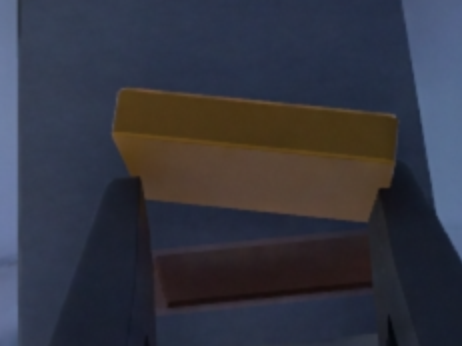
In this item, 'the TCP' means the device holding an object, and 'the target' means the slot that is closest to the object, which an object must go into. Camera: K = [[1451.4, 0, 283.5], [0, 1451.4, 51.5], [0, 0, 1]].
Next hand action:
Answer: Tilt the object's rear end 12 deg farther from the camera, pivoting on its leading end. Twist it 12 deg counterclockwise, as seen from its rear end. Then guide it straight in.
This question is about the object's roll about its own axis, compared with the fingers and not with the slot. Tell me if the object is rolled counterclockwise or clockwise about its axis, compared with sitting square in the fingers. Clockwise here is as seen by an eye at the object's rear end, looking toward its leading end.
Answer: Clockwise
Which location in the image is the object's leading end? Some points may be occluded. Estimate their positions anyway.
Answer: (263, 190)
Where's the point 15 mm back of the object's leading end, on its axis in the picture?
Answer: (258, 155)
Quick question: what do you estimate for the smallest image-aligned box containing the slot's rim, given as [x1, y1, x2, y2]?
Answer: [154, 233, 389, 309]
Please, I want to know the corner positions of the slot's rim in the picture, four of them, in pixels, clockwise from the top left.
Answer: (154, 256), (382, 233), (389, 285), (156, 309)
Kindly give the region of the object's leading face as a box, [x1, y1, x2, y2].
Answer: [140, 157, 385, 224]
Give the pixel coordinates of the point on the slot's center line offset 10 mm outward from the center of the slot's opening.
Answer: (267, 238)
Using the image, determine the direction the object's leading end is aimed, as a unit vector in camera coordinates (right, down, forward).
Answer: [0.01, 0.32, 0.95]
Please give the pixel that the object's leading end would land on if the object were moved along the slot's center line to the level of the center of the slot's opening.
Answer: (271, 274)
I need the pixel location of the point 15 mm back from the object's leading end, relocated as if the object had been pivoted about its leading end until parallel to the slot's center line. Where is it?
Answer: (256, 126)
